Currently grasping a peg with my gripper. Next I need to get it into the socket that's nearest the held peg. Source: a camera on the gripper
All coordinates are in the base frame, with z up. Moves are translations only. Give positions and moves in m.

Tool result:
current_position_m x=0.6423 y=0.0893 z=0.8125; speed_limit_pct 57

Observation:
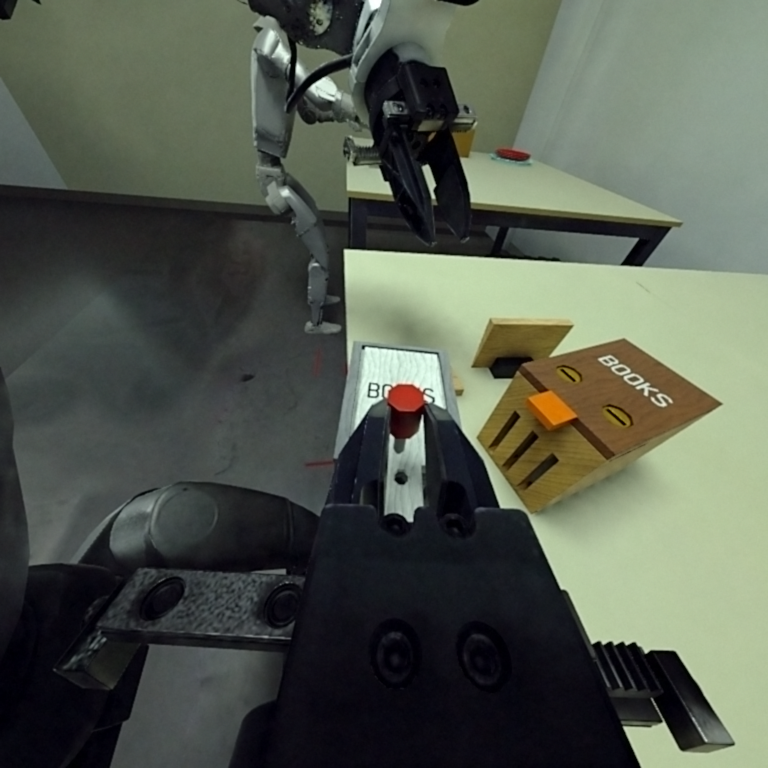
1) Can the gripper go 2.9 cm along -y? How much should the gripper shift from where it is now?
x=0.0000 y=-0.0290 z=0.0000
